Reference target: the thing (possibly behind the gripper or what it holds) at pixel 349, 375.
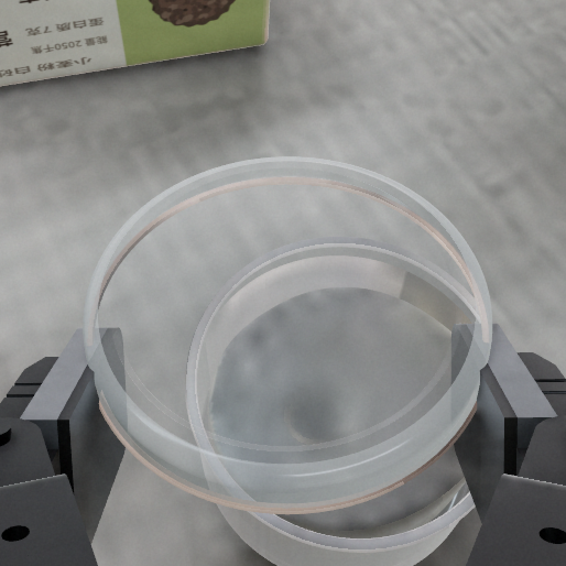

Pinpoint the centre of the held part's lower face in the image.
(285, 322)
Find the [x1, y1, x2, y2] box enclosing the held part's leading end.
[85, 181, 491, 514]
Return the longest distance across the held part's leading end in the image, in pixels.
406 px
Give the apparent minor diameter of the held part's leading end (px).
334 px
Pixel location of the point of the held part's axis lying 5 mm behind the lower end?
(284, 302)
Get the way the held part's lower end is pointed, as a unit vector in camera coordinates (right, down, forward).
[0.07, 0.74, 0.67]
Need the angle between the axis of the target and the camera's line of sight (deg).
23.4 degrees
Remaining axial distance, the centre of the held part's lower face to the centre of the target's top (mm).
24.1 mm
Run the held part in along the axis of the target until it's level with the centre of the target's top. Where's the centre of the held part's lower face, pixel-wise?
(281, 382)
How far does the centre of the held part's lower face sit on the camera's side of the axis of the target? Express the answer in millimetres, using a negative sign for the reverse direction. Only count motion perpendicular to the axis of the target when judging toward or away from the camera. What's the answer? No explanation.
+3.3
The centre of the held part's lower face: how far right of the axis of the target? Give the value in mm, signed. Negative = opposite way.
-11.8
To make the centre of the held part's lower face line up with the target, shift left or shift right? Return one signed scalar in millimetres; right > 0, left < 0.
+11.8
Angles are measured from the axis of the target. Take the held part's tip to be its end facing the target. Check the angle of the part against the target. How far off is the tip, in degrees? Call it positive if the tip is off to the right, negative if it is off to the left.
+4.6°
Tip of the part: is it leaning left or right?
Right.
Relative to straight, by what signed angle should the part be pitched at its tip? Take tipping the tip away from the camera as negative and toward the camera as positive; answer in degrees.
-10.0°
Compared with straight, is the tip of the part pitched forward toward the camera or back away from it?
The tip is pitched forward toward the camera.
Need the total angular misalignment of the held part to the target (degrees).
11.0 degrees
